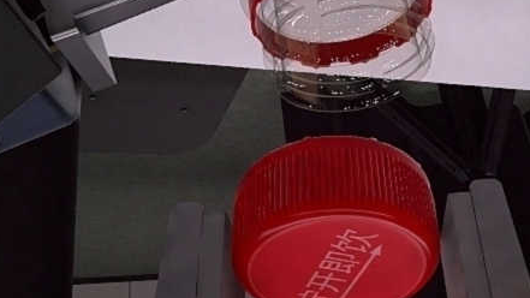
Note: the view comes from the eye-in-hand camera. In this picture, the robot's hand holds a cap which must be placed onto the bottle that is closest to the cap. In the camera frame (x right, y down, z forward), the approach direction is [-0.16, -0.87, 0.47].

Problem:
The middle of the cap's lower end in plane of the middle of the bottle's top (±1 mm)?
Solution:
no

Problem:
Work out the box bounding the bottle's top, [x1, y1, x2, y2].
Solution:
[273, 27, 432, 113]

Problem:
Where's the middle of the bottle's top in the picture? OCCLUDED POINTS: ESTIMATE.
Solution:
(353, 74)

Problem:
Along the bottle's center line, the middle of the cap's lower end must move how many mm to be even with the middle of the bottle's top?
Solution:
17.2 mm

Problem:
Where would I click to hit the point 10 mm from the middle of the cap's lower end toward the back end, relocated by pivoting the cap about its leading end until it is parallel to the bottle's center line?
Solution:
(343, 264)

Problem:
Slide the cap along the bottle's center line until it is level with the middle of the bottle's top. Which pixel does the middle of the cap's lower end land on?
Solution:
(318, 103)

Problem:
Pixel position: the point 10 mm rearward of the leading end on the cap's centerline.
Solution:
(336, 256)

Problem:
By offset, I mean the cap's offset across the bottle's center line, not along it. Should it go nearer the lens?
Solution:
Yes

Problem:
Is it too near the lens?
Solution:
No

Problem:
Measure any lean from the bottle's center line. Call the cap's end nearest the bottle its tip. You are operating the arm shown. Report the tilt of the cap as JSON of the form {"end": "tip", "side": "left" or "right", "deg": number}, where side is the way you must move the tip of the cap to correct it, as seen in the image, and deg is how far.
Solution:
{"end": "tip", "side": "left", "deg": 4}

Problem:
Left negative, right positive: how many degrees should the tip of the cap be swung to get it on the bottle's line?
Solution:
-4°

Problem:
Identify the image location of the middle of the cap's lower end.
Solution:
(333, 200)

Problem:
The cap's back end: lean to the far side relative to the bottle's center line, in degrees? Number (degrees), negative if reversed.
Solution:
-19

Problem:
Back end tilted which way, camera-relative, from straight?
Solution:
Toward the camera.

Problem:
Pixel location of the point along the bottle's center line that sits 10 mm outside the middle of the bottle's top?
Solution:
(364, 131)

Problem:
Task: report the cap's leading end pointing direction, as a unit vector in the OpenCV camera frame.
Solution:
[-0.07, -0.68, 0.73]
